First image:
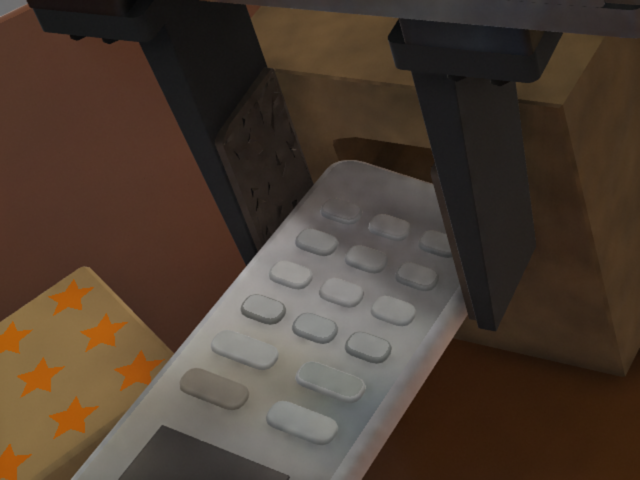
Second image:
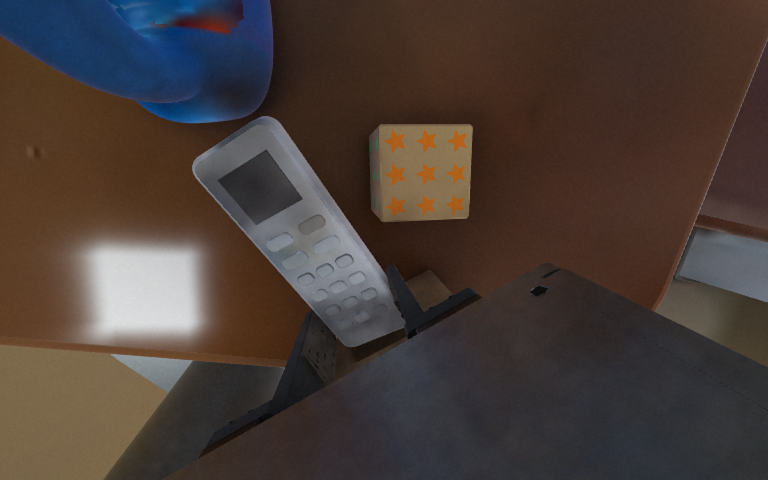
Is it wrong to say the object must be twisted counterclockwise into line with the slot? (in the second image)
No
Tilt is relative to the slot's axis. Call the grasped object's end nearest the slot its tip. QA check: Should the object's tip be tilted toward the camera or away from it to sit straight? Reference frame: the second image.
The tip should be tilted 10° toward the camera.
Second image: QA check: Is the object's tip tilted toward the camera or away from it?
The tip is tilted 10° away from the camera.
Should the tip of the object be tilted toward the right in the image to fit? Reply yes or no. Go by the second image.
no
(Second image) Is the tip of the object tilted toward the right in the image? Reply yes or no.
yes
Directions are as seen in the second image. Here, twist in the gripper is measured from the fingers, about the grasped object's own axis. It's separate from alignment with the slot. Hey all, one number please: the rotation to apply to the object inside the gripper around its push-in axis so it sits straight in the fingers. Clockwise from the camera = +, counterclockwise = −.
-12°
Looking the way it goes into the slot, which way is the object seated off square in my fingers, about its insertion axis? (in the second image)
Clockwise
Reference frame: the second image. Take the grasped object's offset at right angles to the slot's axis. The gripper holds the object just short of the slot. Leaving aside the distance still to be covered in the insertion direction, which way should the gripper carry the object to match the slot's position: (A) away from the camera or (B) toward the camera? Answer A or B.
B
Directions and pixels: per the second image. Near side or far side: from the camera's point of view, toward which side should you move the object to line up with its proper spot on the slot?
Near side
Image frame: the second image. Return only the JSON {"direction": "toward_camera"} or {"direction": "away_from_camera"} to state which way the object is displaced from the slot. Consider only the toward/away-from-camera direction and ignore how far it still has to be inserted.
{"direction": "away_from_camera"}
